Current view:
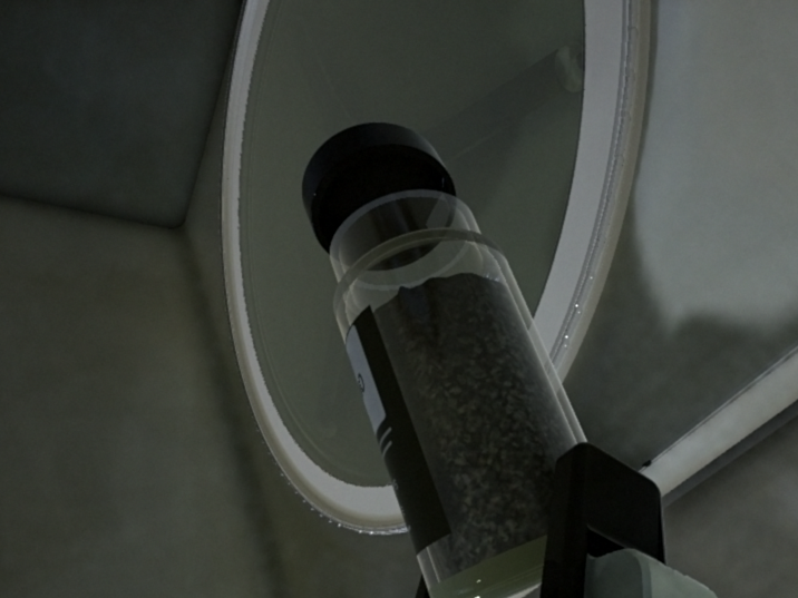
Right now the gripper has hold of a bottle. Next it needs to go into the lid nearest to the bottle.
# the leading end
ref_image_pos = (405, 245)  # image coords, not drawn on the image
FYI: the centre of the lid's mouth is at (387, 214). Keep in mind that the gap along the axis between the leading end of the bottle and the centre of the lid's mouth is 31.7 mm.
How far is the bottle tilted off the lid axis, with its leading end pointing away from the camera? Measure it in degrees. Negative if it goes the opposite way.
-10

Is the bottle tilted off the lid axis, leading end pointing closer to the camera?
Yes

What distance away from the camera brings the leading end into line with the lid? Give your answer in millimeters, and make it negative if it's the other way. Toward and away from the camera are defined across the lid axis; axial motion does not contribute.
17

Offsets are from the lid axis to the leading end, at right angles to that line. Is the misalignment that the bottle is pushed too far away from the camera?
No

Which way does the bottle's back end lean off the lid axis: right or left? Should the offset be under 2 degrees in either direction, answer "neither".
Left

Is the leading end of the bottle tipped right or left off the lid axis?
Right

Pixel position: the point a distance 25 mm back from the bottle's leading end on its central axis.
(438, 328)

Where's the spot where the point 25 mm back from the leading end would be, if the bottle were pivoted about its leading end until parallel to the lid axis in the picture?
(440, 316)

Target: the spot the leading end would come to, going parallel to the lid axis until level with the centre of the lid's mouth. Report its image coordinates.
(368, 168)
